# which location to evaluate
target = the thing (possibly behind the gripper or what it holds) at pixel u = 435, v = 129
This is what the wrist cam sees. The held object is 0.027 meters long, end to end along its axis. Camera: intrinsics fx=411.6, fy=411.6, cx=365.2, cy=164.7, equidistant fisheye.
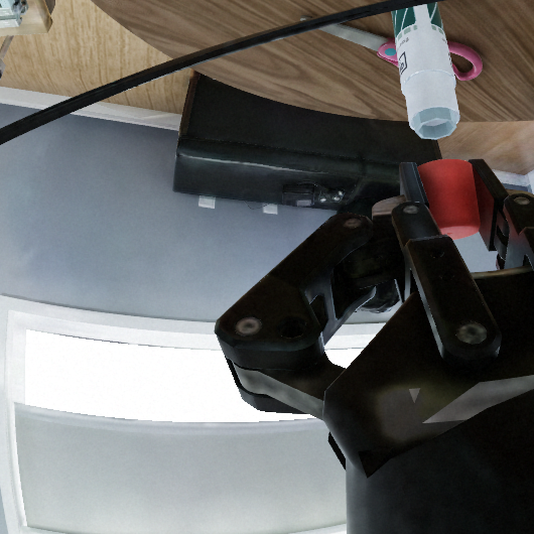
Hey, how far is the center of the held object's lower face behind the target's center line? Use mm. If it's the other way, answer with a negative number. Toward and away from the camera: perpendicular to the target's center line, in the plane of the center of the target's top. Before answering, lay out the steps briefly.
Leading end at [441, 172], target at [435, 129]
Gap along the axis ≈ 22.9 mm
Pushed straight on, it lands at [434, 125]
Its miss has a component of 4.4 px toward the viewer
Scale that way ≈ 1.14 px/mm
Offset = 4.4 / 1.14 = 3.9 mm
Final answer: -3.9
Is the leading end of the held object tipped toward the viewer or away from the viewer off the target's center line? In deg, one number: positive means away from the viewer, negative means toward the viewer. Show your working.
If it were straight, the held object would be seen about 66° from end-on
It's seen about 68° from end-on
Its rear end leans 68 - 66 = 2° away from the viewer, so its leading end points toward the viewer
Final answer: -2
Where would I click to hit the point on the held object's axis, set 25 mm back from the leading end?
[449, 230]
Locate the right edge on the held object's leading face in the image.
[473, 167]
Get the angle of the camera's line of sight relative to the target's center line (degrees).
60°
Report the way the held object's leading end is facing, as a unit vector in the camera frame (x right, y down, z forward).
[-0.05, -0.91, 0.41]
